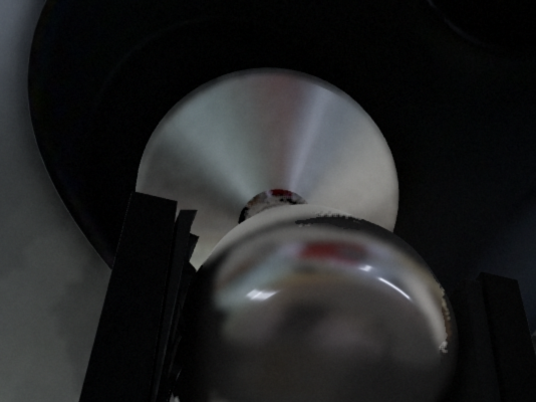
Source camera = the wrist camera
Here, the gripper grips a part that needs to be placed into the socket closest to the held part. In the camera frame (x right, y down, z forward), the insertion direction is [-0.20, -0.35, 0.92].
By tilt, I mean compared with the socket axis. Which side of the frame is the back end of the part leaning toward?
Left
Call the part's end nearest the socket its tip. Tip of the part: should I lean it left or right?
Left.
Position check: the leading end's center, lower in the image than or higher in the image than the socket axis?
lower
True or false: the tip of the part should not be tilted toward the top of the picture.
True
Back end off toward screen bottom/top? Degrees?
Toward screen bottom, 4°
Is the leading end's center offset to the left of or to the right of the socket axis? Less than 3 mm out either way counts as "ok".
right
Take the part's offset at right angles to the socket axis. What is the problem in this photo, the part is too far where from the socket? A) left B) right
B
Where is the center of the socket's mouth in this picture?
(229, 164)
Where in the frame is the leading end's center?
(268, 197)
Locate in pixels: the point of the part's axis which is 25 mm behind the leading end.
(280, 237)
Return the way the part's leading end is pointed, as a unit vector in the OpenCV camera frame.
[-0.18, -0.41, 0.89]
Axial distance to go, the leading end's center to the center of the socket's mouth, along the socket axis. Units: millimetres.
Hard to tell when looking along the axis: probably 10 to 31 mm. A look from the side would help.
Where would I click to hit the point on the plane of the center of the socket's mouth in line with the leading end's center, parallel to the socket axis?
(261, 184)
